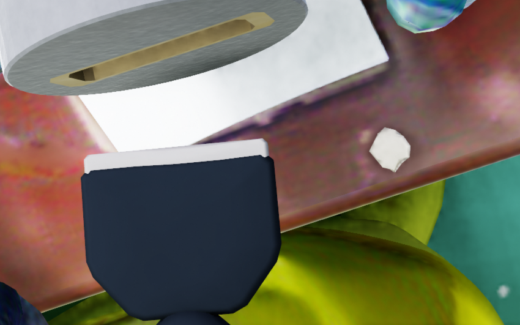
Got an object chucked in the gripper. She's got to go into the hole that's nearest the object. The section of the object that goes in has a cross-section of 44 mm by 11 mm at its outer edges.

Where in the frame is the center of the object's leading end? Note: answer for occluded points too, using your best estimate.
(176, 147)

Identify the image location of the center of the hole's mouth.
(160, 52)

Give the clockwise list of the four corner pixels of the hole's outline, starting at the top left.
(63, 76), (242, 17), (257, 27), (89, 82)

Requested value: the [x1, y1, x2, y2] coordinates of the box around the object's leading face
[82, 137, 267, 157]

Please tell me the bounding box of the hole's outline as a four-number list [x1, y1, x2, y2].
[63, 17, 257, 82]

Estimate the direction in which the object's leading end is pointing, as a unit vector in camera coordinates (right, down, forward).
[-0.09, -0.99, 0.11]

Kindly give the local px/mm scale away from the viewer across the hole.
1.0

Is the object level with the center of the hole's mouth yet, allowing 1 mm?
no

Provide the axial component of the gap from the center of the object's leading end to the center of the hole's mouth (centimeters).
2.37

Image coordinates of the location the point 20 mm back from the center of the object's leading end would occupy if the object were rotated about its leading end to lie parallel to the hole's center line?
(197, 232)

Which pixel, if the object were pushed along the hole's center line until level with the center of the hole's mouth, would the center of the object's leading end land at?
(153, 50)

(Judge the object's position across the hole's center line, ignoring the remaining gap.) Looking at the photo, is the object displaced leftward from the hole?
Yes

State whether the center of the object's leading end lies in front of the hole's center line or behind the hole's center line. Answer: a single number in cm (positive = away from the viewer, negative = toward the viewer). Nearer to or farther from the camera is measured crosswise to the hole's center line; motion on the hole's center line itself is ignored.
-0.28

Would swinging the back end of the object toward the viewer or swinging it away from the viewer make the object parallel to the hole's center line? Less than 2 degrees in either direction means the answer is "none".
none

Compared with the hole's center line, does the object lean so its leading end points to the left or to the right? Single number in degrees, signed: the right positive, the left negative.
8.8

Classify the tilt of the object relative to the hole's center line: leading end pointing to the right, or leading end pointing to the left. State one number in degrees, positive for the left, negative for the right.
-8.8

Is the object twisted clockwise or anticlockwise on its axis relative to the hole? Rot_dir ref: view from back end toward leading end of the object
clockwise

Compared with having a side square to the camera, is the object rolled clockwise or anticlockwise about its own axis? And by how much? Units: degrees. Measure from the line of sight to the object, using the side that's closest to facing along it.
7.9 degrees anticlockwise
